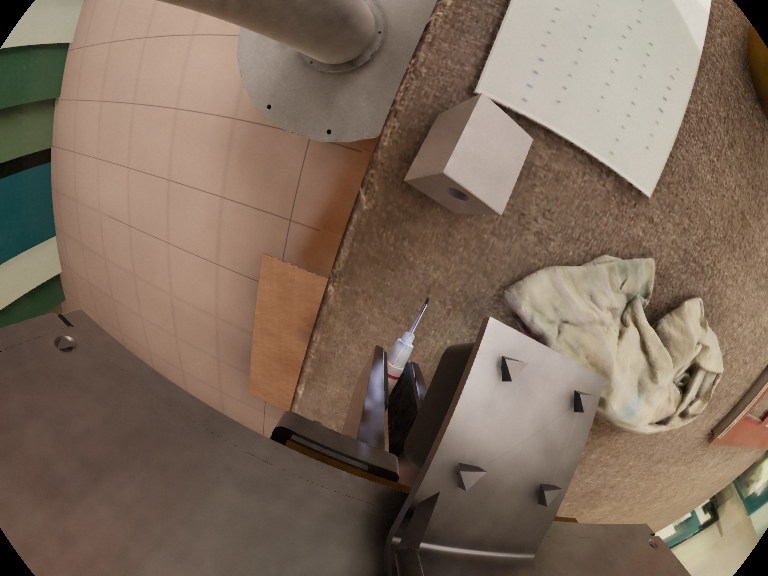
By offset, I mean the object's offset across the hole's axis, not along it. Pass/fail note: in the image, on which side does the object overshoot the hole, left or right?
Right

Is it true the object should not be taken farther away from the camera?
Yes

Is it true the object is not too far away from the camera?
No

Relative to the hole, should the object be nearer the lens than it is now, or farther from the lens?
Nearer
